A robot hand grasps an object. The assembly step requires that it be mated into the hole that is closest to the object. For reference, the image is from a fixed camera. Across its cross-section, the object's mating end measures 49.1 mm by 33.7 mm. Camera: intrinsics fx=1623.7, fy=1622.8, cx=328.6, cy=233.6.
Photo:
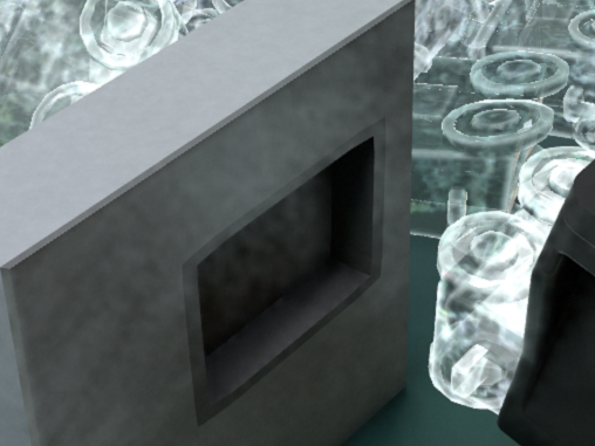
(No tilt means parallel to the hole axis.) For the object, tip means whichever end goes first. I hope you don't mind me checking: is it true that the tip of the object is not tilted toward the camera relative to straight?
No
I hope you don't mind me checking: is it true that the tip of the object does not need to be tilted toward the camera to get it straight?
Yes
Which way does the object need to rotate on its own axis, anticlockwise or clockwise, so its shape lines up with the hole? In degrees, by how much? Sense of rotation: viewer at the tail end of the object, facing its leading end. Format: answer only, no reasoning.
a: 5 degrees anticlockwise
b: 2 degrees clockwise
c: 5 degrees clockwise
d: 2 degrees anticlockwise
b
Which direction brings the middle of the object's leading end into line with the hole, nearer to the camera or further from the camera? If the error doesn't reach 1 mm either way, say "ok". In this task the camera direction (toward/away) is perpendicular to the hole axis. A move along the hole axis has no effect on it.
nearer
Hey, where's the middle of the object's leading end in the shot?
x=481, y=251
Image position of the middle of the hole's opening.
x=292, y=269
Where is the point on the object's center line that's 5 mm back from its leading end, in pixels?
x=502, y=262
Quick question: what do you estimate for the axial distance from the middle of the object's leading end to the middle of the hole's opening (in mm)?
24.3
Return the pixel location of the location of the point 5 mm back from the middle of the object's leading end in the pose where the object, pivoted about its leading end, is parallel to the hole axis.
x=502, y=261
